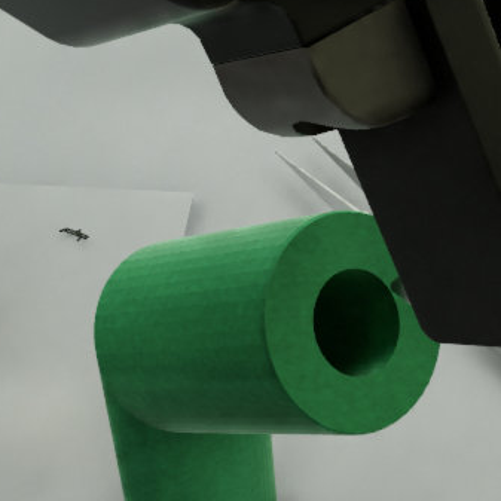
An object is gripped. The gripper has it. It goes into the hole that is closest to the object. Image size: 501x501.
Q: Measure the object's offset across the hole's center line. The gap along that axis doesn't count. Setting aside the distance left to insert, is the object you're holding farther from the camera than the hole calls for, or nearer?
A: Nearer

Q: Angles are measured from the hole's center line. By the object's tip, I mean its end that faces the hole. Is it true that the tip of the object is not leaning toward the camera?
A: Yes

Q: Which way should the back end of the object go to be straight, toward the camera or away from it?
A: Away from the camera, by 4°.

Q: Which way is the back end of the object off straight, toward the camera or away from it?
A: Toward the camera, by 4°.

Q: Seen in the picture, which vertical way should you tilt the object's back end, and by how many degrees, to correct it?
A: Up, 4°

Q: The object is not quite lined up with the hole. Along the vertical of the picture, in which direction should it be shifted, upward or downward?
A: Downward
